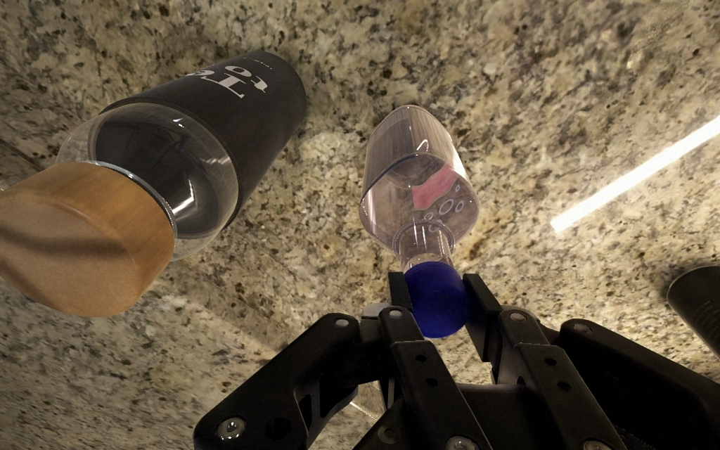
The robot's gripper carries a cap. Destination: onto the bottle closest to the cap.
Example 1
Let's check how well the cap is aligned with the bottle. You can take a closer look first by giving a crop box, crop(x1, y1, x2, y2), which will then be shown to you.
crop(380, 210, 490, 320)
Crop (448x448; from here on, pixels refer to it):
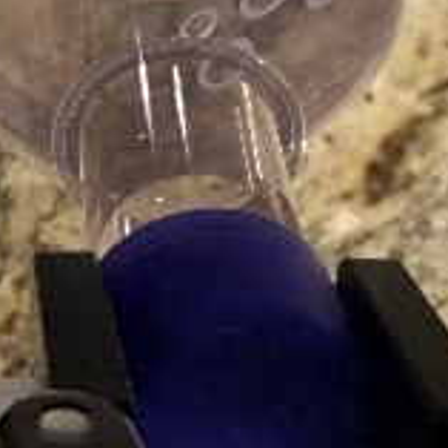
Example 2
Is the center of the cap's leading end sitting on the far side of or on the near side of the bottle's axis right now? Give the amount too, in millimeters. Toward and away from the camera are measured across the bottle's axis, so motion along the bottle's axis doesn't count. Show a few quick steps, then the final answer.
Leading end at (205, 316), bottle at (193, 249)
Gap along the axis ≈ 5.3 mm
Pushed straight on, it lands at (200, 286)
Its miss has a component of 37.8 px to the far side
Scale that way ≈ 6.55 px/mm
Offset = 37.8 / 6.55 = 5.8 mm
Answer: 5.8 mm to the far side
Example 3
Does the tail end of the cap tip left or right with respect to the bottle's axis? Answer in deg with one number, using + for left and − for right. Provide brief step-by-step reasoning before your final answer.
Leading end at (205, 316)
10 mm back along its center line: (218, 371)
If it were straight, that would be at (214, 379)
The difference has a component of 5.5 px right
At about 9.22 px/mm, that's 5.5 / 9.22 = 0.6 mm
Its tail end leans asin(0.6 / 10) = 3° that way, so its leading end points left
Answer: -3
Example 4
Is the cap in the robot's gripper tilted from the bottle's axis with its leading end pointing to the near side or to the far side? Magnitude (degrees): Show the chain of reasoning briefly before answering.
Leading end at (205, 316)
10 mm back along its center line: (218, 371)
If it were straight, that would be at (214, 379)
The difference has a component of 6.2 px to the near side
At about 6.68 px/mm, that's 6.2 / 6.68 = 0.9 mm
Its tail end leans asin(0.9 / 10) = 5° that way, so its leading end points to the far side
Answer: 5° to the far side
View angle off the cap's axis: 37°
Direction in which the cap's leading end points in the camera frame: [0.02, -0.44, 0.90]
